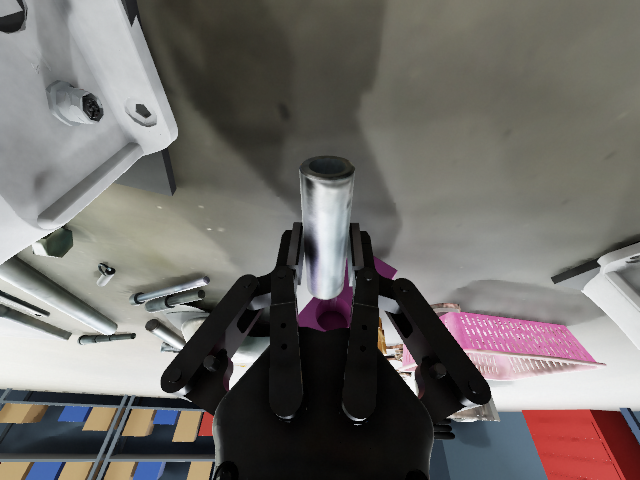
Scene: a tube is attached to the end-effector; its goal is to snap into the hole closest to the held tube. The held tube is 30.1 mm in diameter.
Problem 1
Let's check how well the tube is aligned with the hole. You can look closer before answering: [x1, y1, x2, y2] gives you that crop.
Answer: [230, 170, 440, 380]
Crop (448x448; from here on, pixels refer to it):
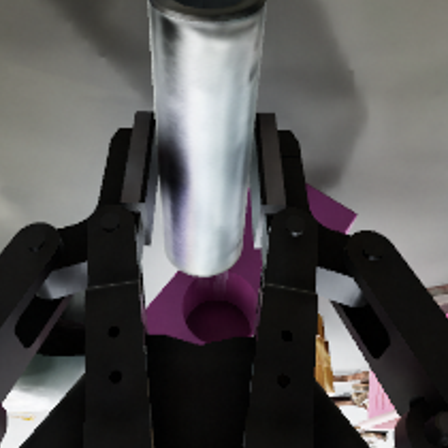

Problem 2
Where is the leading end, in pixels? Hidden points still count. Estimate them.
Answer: [202, 244]

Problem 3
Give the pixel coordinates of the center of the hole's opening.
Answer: [220, 306]

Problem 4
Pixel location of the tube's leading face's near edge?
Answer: [199, 277]

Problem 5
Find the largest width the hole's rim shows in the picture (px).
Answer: 78

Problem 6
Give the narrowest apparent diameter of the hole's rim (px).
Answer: 75

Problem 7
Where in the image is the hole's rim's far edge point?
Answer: [223, 270]

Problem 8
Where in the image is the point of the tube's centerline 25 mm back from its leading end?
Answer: [203, 199]

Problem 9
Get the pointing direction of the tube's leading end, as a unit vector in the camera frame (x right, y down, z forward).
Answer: [0.00, 0.75, 0.66]

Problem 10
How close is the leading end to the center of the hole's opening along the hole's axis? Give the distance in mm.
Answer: Can't tell exactly at this size: roughly 17 to 40 mm. A closer look would help.

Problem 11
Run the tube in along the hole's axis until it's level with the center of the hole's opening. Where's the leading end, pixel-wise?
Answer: [201, 279]

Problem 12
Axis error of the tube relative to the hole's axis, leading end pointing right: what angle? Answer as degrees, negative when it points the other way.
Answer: 1

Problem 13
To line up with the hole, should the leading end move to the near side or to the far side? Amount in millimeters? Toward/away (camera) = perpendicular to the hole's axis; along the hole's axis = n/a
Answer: 11.2 mm to the near side

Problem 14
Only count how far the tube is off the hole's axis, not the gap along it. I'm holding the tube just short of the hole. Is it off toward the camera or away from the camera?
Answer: It's off away from the camera.

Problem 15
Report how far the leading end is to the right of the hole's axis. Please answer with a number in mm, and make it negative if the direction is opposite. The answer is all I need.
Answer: -9.3

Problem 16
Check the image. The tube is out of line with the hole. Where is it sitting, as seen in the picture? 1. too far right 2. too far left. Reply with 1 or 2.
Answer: 2

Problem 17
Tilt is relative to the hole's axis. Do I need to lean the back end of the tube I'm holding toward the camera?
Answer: Yes.

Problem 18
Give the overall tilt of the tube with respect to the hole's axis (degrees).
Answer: 12
